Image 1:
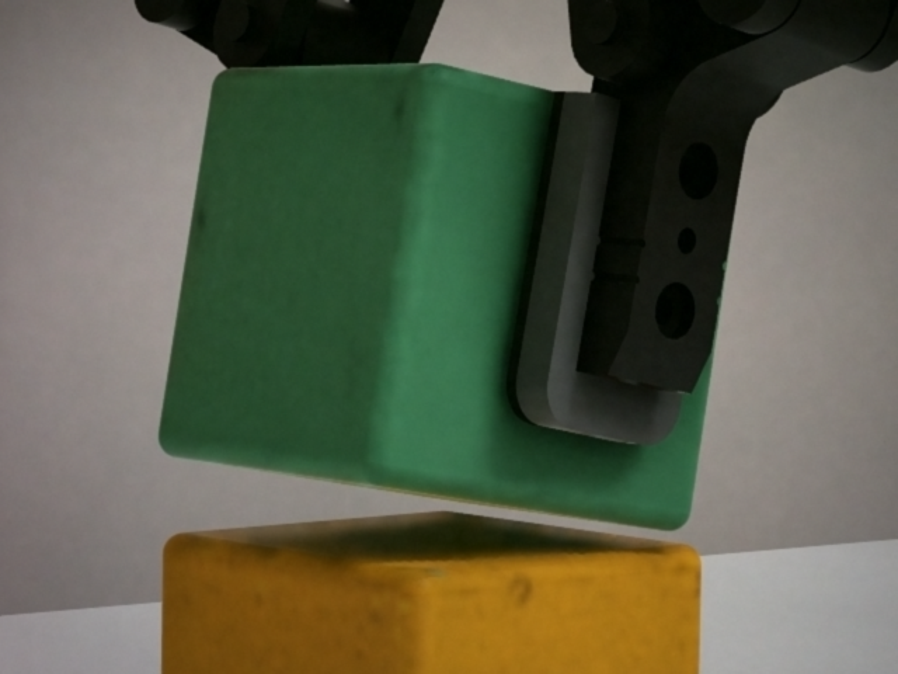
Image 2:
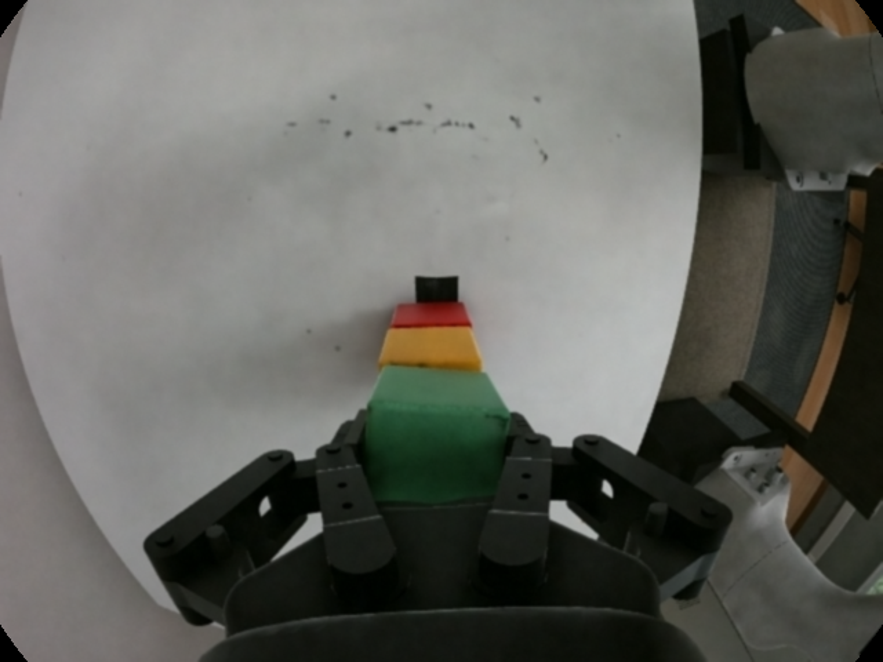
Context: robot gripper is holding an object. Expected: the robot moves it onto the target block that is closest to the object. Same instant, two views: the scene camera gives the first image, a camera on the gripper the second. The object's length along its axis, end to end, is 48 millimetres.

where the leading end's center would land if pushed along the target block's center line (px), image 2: (431, 410)
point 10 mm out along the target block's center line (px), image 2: (432, 418)

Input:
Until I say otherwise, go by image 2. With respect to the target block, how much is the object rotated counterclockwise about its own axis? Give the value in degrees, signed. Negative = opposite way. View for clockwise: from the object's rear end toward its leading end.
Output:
-6.5
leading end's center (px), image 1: (418, 494)
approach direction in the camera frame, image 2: [-0.04, -0.34, 0.94]
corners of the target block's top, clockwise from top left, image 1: (158, 531), (445, 507), (706, 544), (415, 572)
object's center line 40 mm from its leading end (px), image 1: (468, 163)
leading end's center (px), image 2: (431, 417)
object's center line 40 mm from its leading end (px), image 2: (433, 460)
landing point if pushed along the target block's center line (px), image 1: (417, 539)

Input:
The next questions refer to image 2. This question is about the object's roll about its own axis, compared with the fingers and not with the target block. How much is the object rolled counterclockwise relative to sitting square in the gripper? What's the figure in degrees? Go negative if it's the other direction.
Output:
-7.4

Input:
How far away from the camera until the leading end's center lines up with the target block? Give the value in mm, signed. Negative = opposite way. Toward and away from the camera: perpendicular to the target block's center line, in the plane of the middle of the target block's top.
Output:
-2.2

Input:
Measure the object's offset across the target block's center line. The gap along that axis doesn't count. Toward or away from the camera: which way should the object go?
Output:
Toward the camera

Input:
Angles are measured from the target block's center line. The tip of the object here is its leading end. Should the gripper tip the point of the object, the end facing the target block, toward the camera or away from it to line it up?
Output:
Toward the camera

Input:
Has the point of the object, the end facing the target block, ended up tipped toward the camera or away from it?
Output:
Away from it
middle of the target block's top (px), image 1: (431, 537)
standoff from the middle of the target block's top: 5.4 mm
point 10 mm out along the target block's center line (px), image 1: (432, 454)
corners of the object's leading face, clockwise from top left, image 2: (383, 363), (488, 371), (476, 463), (379, 457)
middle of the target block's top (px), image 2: (431, 406)

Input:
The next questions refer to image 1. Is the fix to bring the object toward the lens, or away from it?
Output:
Away from the lens, 1.4 mm.
